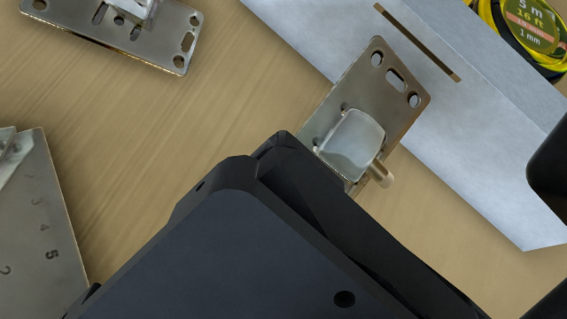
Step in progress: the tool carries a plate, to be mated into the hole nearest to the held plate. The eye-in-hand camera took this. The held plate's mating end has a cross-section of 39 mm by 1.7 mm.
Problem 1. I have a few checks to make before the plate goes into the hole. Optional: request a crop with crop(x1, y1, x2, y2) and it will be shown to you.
crop(270, 0, 520, 250)
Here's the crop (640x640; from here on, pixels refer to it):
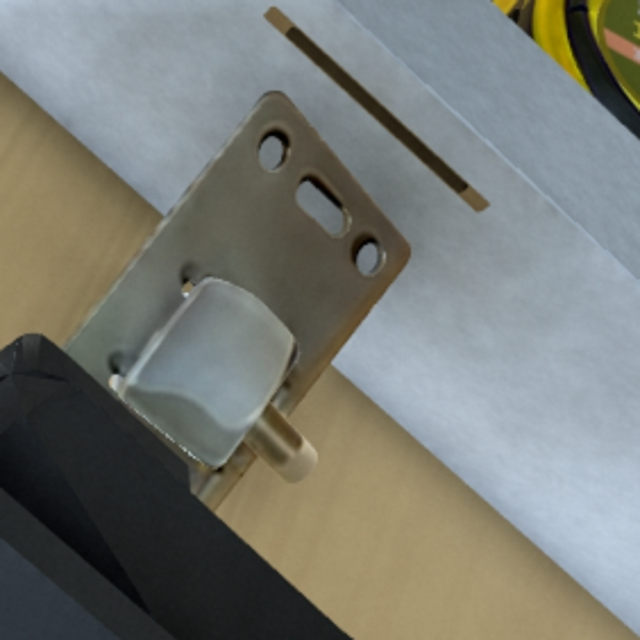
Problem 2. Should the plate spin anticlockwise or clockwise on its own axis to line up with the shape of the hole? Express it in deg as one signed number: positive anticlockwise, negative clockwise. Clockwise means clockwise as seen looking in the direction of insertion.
22
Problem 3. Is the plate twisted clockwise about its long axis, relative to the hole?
yes
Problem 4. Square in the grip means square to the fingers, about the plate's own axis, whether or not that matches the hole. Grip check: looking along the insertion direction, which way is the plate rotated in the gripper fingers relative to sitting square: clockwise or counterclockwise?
Clockwise
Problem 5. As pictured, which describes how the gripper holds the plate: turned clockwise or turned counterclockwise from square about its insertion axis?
It's held turned clockwise from square.
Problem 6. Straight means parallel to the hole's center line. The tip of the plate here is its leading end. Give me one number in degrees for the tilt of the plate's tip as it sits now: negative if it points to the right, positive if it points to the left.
-4°
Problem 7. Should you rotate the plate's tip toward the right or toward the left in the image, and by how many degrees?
Toward the left, 4°
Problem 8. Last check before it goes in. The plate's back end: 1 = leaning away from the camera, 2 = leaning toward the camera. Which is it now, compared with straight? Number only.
1
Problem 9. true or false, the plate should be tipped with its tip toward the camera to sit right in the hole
false
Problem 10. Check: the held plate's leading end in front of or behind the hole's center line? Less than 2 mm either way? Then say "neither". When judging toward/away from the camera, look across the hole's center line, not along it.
in front
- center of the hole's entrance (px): [377, 110]
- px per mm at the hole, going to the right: 6.0
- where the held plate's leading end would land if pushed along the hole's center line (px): [402, 87]
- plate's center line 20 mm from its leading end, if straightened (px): [291, 250]
